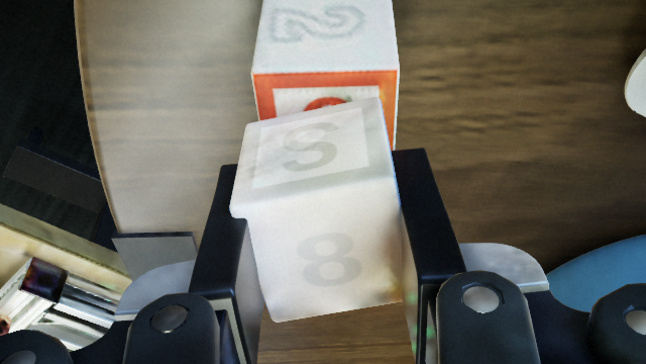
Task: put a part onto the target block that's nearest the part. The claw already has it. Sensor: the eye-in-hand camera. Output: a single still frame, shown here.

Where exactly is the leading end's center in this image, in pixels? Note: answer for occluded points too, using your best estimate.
(326, 166)
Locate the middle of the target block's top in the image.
(327, 126)
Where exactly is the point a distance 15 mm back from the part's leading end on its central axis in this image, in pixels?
(327, 206)
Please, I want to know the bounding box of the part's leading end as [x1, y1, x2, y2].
[244, 93, 401, 228]
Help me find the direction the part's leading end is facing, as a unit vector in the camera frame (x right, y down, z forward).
[0.00, -0.55, 0.84]
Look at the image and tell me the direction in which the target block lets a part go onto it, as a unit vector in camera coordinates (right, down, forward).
[0.00, -0.74, 0.68]
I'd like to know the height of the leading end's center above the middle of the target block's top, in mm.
4.4
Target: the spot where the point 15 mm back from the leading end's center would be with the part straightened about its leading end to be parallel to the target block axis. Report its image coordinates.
(326, 219)
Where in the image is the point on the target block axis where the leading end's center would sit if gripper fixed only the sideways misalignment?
(327, 141)
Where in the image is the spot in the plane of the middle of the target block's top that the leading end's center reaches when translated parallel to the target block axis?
(326, 152)
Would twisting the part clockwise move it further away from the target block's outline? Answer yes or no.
No
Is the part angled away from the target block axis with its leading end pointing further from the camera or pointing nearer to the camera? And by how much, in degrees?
14° further
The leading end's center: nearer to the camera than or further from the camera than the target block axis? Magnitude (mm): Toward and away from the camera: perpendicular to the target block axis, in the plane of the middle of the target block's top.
7.6 mm further
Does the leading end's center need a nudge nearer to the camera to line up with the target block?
Yes
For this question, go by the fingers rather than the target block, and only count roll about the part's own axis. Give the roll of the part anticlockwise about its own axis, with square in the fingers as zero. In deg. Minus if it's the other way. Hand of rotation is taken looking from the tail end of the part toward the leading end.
8
